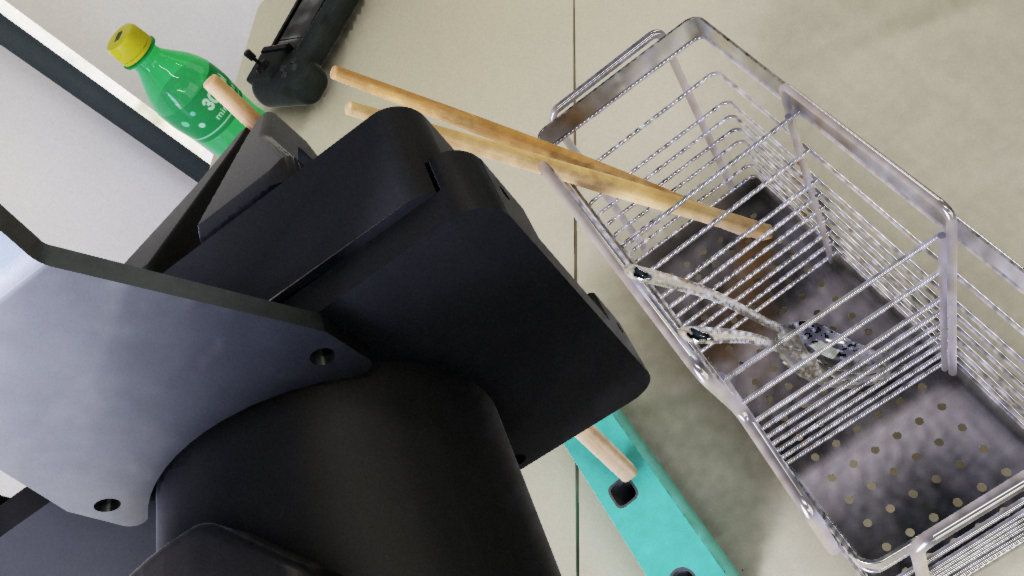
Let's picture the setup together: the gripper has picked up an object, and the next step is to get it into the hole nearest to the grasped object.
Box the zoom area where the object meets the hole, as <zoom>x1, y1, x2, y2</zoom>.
<zoom>570, 420, 690, 540</zoom>
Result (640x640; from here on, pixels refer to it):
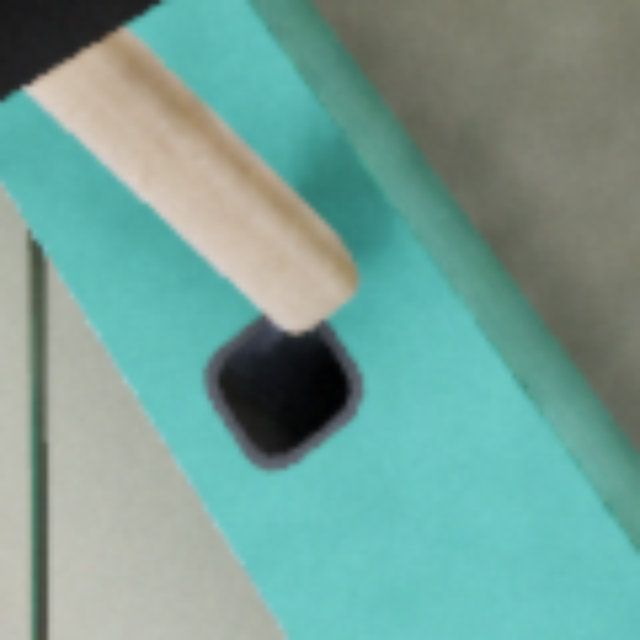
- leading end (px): x=309, y=279
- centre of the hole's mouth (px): x=283, y=384
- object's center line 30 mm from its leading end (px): x=151, y=131
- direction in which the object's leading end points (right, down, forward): [0.52, 0.56, 0.64]
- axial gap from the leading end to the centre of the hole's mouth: 2.0 mm
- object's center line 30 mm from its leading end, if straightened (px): x=174, y=184
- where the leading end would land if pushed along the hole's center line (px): x=317, y=285
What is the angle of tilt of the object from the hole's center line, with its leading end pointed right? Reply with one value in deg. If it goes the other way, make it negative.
4
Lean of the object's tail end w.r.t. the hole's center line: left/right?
left
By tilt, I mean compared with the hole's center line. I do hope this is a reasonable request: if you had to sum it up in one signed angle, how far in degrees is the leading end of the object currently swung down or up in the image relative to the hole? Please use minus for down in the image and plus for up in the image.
-9°
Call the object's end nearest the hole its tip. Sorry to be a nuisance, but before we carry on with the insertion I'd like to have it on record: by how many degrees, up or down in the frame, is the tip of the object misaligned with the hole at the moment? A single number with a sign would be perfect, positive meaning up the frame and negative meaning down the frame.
-9°
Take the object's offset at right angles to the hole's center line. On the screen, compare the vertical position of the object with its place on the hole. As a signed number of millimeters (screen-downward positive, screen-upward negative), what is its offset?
-8.0 mm
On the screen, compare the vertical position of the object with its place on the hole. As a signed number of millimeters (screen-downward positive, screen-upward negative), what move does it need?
+8.0 mm
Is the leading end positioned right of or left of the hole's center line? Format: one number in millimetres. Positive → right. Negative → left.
3.7
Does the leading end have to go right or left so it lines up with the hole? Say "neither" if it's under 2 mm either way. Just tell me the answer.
left
